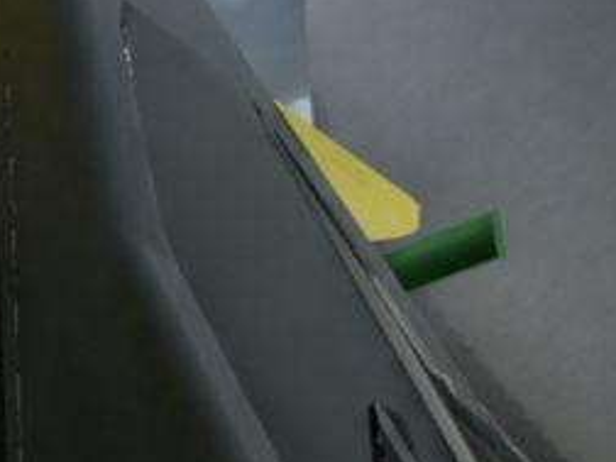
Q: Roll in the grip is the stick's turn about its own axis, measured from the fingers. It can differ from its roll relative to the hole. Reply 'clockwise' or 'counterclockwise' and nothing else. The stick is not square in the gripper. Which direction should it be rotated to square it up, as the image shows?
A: counterclockwise
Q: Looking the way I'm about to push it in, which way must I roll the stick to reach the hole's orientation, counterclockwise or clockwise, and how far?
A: Counterclockwise, 12°.
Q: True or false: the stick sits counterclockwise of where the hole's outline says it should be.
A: False.
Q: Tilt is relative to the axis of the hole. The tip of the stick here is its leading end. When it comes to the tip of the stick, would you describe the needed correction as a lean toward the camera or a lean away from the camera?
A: Toward
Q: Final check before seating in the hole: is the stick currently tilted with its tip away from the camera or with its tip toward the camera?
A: It is tilted with its tip 12° away from the camera.
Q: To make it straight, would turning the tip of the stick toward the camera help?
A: Yes
